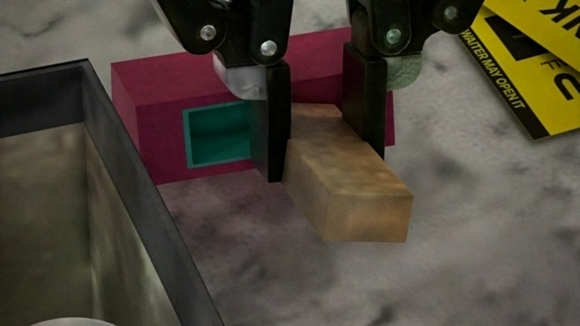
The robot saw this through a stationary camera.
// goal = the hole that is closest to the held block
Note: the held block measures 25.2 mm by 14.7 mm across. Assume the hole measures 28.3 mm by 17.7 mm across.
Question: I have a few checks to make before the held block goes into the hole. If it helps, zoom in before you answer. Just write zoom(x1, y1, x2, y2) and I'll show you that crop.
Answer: zoom(80, 6, 400, 326)
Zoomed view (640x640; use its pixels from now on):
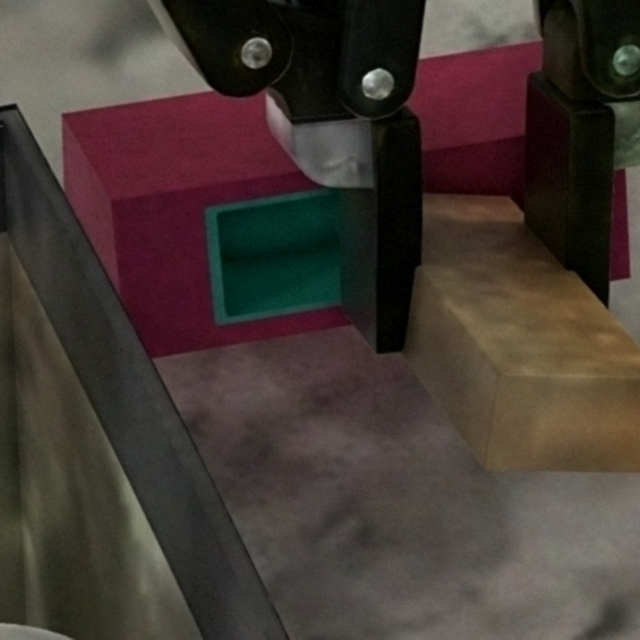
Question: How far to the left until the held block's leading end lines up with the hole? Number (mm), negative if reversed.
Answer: +19.1
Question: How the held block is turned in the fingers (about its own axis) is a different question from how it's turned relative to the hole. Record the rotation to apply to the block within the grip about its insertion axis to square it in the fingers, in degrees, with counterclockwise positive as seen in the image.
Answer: +8°
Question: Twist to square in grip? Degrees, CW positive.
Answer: -8°
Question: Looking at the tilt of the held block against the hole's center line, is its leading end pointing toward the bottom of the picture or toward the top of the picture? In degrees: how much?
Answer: up, 1°
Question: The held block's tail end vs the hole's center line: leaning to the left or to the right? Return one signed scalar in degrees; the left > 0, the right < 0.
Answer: 0
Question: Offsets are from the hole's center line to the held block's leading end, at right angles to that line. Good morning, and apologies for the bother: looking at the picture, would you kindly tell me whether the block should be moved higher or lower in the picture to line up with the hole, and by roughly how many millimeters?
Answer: Lower, by 0.7 mm
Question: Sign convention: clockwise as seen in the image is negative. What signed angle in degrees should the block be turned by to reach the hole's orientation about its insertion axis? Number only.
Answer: 12
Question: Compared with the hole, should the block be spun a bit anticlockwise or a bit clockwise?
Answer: anticlockwise
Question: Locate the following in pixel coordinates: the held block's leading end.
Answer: [427, 236]
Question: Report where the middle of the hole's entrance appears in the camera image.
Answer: [308, 250]
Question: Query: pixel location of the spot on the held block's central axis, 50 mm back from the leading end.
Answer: [522, 356]
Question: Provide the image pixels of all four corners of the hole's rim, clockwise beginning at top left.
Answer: [216, 212], [392, 184], [399, 288], [225, 317]
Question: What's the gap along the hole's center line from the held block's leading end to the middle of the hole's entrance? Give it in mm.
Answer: 0.5 mm
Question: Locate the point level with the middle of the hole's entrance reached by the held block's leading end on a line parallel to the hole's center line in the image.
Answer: [426, 235]
